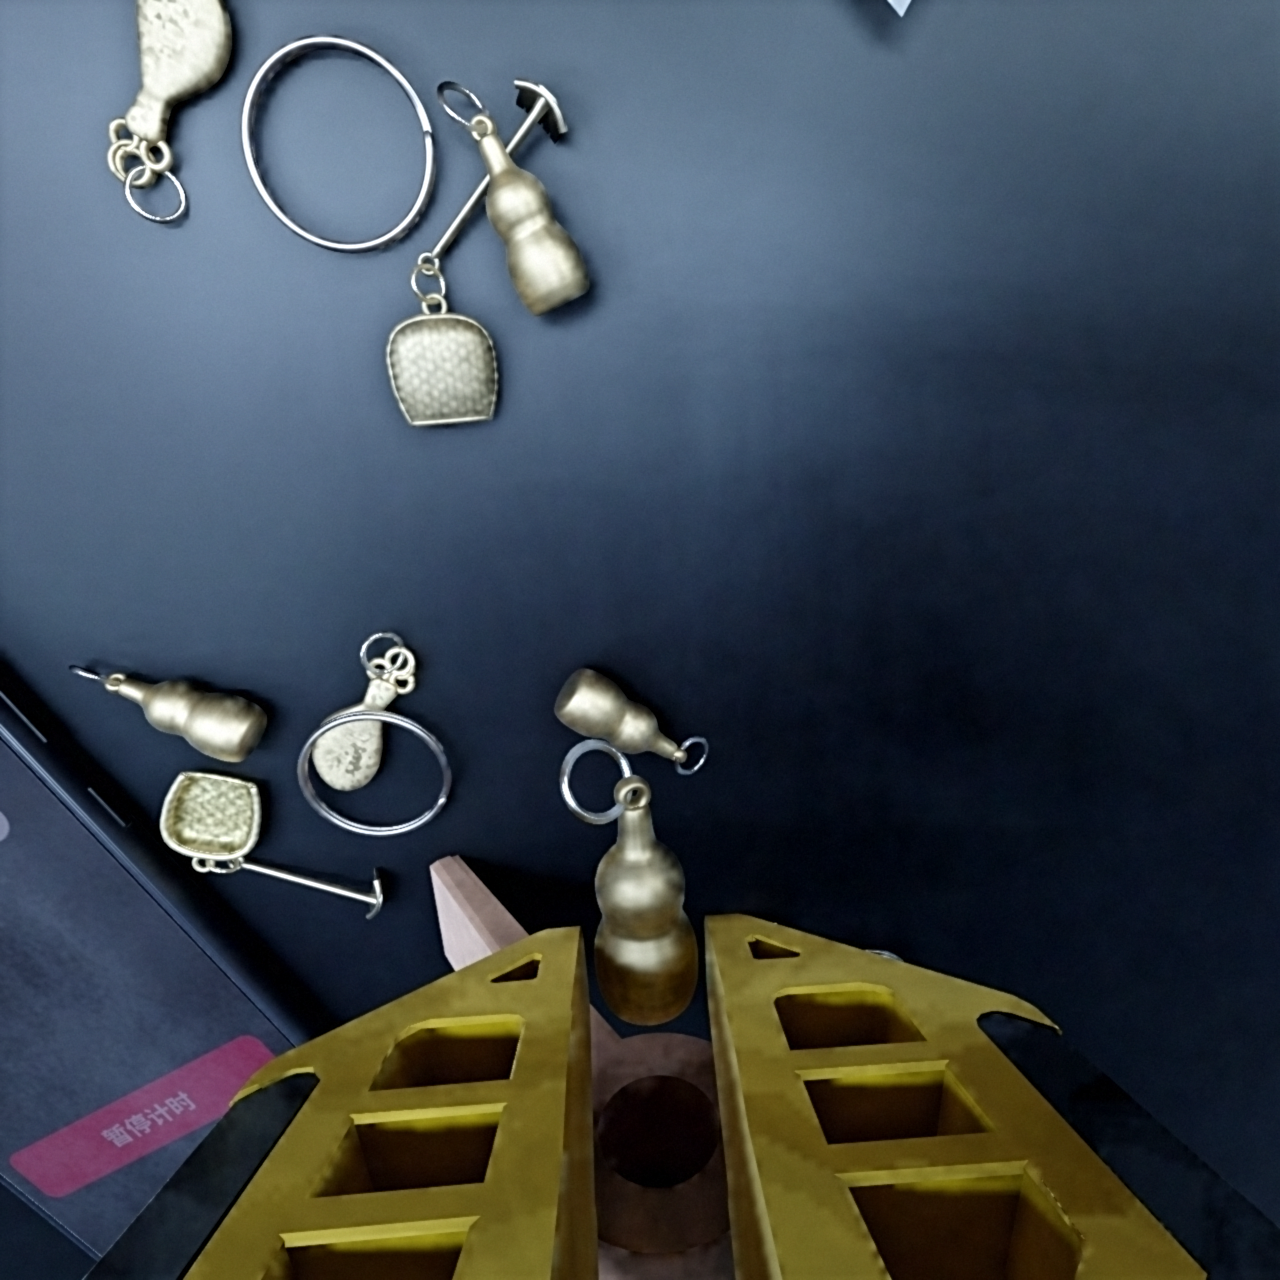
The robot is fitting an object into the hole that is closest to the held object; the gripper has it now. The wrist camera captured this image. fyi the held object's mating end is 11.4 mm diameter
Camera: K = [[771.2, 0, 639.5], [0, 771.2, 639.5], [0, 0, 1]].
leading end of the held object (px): [649, 994]
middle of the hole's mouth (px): [658, 1127]
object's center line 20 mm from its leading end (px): [636, 839]
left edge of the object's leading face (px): [602, 998]
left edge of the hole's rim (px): [597, 1132]
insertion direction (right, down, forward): [0.06, 0.95, 0.32]
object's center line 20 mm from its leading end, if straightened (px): [638, 840]
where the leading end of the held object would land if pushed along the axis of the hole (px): [660, 1146]
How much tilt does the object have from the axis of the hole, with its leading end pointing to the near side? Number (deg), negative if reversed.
1
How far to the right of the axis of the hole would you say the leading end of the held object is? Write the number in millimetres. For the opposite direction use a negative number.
0
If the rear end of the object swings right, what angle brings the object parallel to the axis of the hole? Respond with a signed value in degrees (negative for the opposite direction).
1
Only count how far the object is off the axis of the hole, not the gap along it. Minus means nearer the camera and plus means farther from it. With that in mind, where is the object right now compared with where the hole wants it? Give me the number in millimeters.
-3 mm
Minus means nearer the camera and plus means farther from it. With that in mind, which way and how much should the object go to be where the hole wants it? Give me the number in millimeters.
+3 mm
